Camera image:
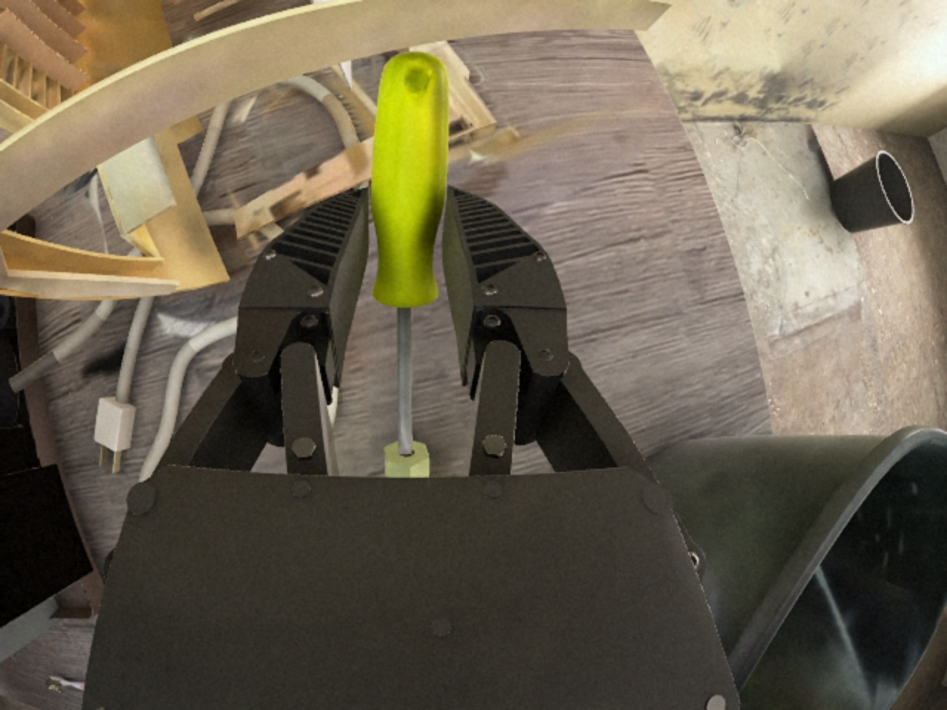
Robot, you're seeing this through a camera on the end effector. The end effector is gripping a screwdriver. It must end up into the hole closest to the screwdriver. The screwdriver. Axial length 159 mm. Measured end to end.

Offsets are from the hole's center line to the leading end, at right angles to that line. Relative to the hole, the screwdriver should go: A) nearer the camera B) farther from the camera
B

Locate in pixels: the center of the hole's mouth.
[406, 452]

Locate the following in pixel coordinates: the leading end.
[405, 453]

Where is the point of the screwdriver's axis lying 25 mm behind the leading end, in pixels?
[404, 405]

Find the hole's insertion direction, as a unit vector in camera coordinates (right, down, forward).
[-0.08, 0.91, 0.40]

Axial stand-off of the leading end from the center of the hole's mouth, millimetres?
1.5 mm

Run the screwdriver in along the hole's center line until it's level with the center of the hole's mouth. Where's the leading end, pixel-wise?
[405, 456]

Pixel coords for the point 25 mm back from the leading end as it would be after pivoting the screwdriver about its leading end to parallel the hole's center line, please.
[405, 405]
